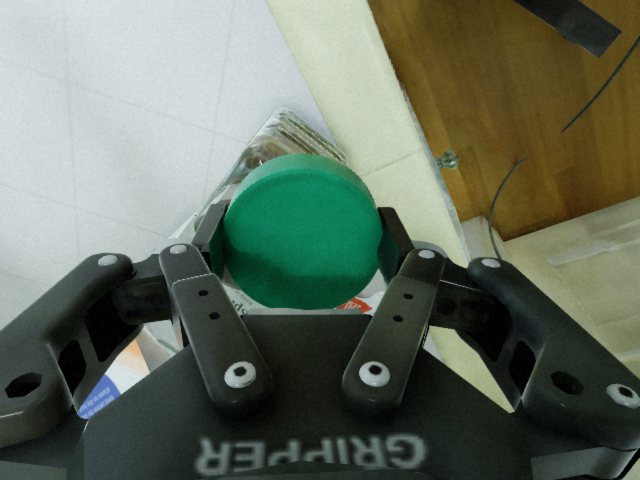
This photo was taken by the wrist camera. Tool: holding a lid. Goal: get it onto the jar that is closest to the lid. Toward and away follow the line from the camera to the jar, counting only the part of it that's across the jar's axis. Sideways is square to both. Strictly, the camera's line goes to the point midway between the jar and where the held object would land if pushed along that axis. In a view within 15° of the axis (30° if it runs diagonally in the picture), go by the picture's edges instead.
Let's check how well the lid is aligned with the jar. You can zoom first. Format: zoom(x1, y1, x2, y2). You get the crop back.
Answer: zoom(130, 40, 500, 410)
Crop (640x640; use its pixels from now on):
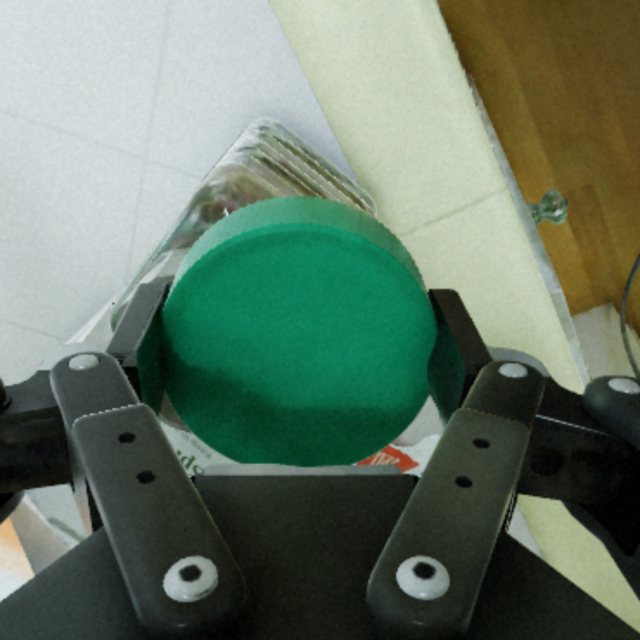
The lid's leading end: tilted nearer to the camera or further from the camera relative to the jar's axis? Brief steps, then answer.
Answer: If it were straight, the lid would be seen about 32° from end-on
It's seen about 25° from end-on
Its rear end leans 32 - 25 = 7° nearer to the camera, so its leading end points further from the camera
Answer: Further
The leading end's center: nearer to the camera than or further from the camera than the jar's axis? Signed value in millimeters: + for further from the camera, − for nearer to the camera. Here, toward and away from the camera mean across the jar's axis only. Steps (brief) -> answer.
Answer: Leading end at x=300, y=323, jar at x=211, y=362
Gap along the axis ≈ 9.7 mm
Pushed straight on, it lands at x=305, y=304
Its miss has a component of 86.8 px nearer to the camera
Scale that way ≈ 2.95 px/mm
Offset = 86.8 / 2.95 = 29.4 mm
Answer: -29.4
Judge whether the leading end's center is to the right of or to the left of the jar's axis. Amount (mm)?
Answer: 18.7 mm right
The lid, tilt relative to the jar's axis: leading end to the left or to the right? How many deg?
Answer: 6° left
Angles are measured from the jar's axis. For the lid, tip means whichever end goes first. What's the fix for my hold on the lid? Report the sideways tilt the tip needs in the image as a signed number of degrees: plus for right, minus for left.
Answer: 6°
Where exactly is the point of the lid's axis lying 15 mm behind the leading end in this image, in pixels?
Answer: x=300, y=349
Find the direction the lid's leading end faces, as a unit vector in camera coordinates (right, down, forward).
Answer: [-0.04, -0.46, 0.89]
